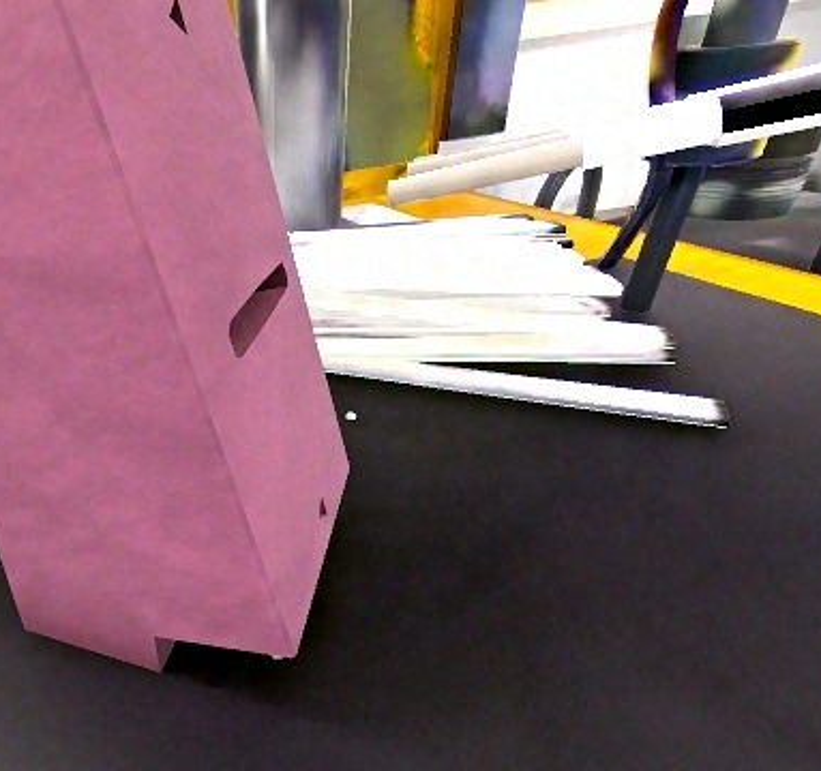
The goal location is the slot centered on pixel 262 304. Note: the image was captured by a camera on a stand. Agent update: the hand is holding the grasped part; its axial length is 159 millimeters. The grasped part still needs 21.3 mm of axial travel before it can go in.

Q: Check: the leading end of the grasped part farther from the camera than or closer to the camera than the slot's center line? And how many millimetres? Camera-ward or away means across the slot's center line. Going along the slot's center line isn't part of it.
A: 13.0 mm closer
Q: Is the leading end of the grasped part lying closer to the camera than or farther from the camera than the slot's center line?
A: closer
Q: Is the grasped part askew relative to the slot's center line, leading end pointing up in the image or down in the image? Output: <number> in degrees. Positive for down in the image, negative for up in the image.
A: -1.7
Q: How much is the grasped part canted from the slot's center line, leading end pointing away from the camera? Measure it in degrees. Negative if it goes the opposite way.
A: -0.7
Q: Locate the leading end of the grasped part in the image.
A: (404, 179)
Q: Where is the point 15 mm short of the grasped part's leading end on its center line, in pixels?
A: (598, 134)
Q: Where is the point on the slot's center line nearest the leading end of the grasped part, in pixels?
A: (432, 273)
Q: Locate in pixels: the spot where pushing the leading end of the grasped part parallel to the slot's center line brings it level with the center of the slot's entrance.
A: (207, 232)
